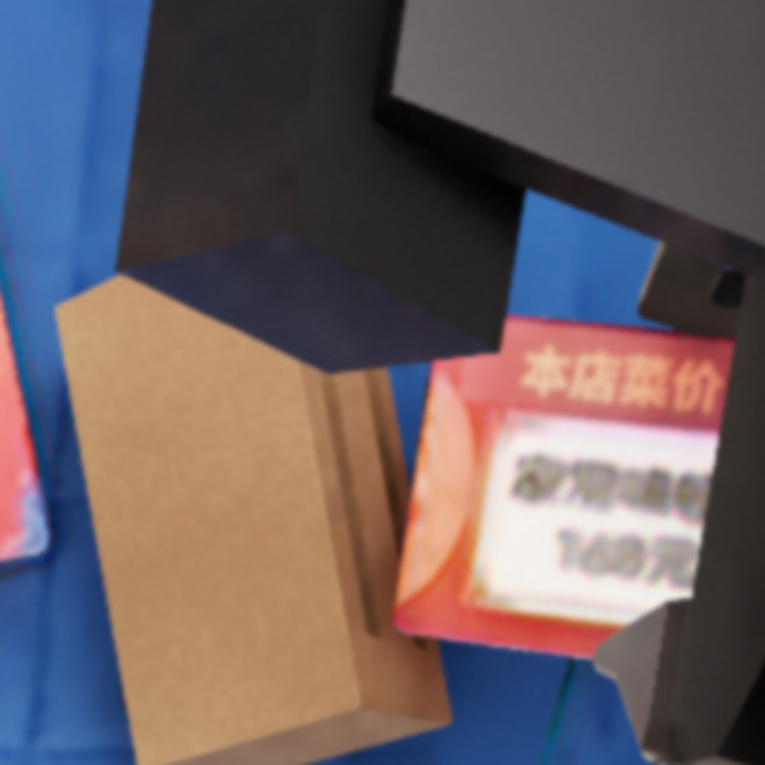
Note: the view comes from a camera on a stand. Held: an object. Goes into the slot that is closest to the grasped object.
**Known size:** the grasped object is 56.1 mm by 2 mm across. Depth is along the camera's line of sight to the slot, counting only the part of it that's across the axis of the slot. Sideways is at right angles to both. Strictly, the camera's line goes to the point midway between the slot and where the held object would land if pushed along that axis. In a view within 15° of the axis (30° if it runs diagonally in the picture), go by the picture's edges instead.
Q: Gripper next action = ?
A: Tilt the object's back end 24.3° toward the top of the picture and 6.1° nearer to the camera, pivoting on its leading end. Shift the object 3.7 mm toward the top of the picture and 2.5 mm nearer to the camera. Then guide it straight in.

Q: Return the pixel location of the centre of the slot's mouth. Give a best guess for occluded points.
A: (345, 474)

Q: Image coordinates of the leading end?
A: (414, 472)

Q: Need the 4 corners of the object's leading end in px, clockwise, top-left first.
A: (435, 311), (438, 315), (393, 628), (390, 626)

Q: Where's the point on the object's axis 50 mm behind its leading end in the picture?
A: (693, 504)

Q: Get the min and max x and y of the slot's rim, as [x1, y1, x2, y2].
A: [308, 307, 382, 638]

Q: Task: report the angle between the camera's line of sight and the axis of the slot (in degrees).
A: 62.9°

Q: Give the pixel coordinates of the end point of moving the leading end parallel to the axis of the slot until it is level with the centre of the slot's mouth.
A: (358, 492)
